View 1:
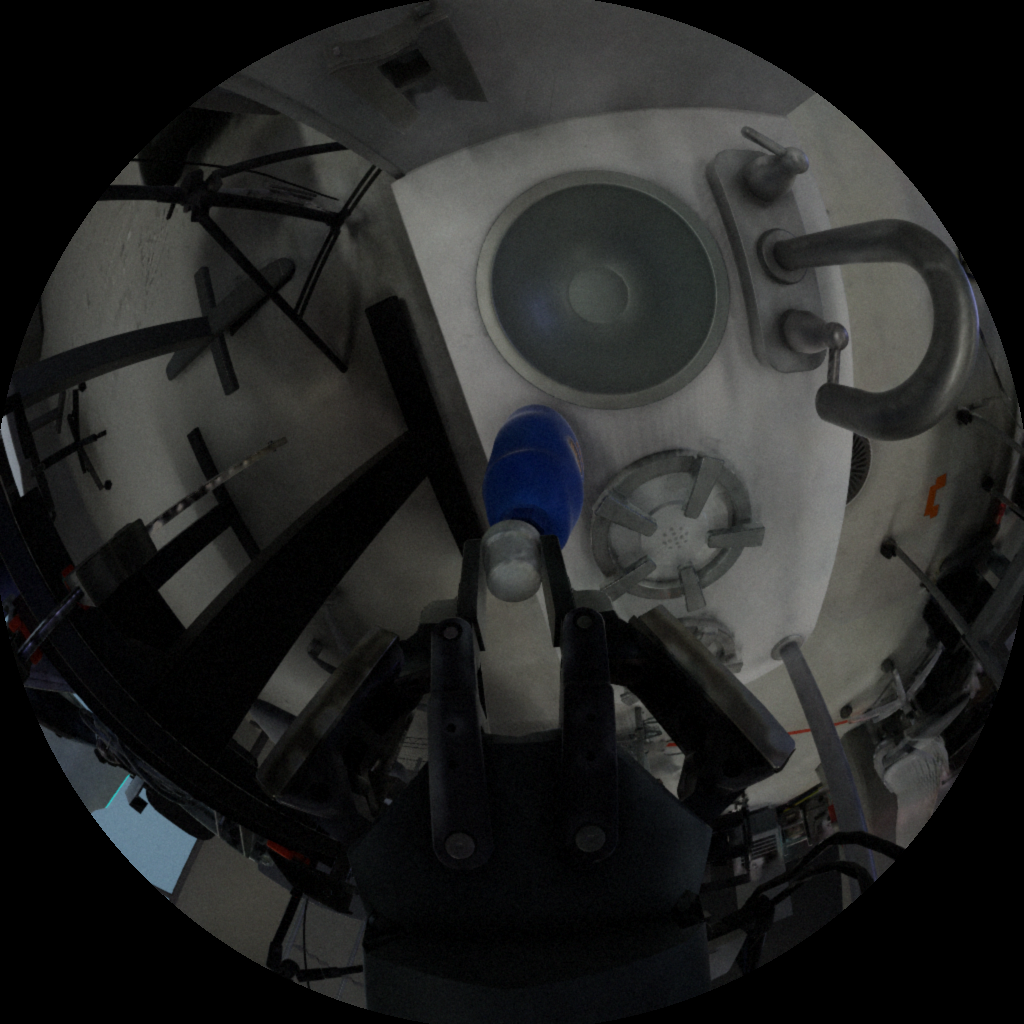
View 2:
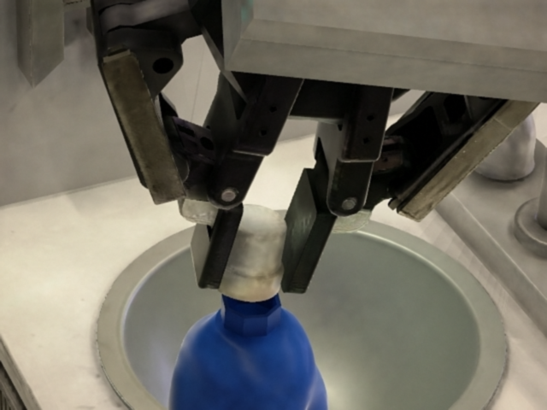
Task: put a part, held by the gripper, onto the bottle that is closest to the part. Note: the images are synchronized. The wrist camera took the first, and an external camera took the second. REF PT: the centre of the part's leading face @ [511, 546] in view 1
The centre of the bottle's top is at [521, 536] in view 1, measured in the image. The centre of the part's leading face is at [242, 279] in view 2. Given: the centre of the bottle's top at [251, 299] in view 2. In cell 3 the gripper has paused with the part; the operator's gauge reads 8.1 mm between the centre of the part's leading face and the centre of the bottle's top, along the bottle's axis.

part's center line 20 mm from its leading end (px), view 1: [514, 577]
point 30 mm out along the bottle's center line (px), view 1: [511, 583]
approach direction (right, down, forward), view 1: [0.15, -0.49, 0.86]
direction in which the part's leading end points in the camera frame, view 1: [-0.05, -0.47, 0.88]
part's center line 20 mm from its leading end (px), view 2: [256, 229]
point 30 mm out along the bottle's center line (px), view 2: [254, 225]
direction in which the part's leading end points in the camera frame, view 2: [-0.23, 0.81, 0.53]
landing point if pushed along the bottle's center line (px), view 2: [241, 299]
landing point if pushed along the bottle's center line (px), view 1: [514, 535]

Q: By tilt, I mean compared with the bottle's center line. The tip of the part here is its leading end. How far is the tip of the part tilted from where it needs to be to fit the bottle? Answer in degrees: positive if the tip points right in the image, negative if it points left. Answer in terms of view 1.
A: -11°

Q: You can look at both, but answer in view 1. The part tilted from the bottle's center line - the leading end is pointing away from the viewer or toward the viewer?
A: away

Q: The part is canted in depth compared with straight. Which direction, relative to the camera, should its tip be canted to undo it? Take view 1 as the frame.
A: Toward the camera

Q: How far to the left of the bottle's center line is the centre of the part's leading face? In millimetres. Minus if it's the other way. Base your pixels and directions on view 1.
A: 3.2
